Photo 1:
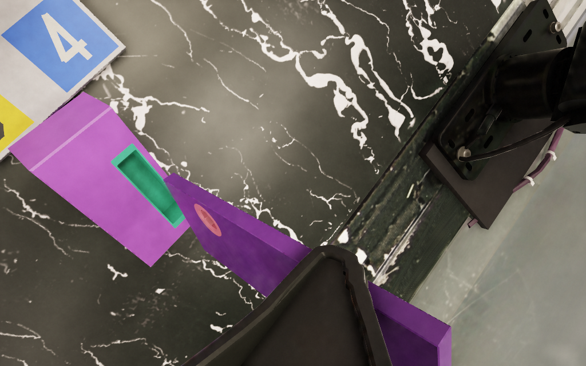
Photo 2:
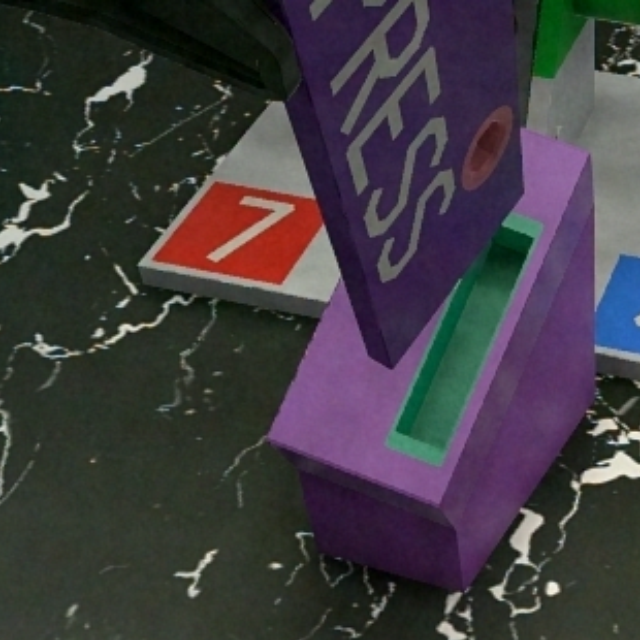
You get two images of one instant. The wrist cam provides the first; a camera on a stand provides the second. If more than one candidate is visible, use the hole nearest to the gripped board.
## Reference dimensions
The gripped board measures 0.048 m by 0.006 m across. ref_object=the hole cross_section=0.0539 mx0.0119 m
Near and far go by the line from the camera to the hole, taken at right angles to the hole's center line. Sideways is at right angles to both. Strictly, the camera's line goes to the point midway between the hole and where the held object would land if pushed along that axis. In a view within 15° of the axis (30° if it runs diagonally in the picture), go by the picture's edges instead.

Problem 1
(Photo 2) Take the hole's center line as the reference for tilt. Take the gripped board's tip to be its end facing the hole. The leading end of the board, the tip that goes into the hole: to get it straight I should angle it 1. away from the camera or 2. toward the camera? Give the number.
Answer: 1

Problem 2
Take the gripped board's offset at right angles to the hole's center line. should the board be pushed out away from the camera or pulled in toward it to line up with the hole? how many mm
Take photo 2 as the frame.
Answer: pulled in toward the camera, 1.4 mm

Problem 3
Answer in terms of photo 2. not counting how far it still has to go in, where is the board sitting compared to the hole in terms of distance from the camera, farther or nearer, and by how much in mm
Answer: farther, 1.4 mm

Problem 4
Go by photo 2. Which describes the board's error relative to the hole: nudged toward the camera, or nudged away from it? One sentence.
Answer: It's nudged away from the camera.

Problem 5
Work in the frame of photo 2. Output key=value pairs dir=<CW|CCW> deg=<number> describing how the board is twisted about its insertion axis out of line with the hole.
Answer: dir=CW deg=10

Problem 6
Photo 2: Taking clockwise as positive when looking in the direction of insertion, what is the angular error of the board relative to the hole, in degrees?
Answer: 10°

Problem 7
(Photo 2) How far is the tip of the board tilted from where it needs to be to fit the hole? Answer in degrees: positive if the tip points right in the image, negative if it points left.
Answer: -5°

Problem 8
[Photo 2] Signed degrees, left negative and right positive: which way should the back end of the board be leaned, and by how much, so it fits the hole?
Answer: -5°

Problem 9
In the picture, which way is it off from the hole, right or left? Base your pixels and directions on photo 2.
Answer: right

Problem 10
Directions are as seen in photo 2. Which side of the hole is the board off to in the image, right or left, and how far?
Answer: Right, 1.2 mm

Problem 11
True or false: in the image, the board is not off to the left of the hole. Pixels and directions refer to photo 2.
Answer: True
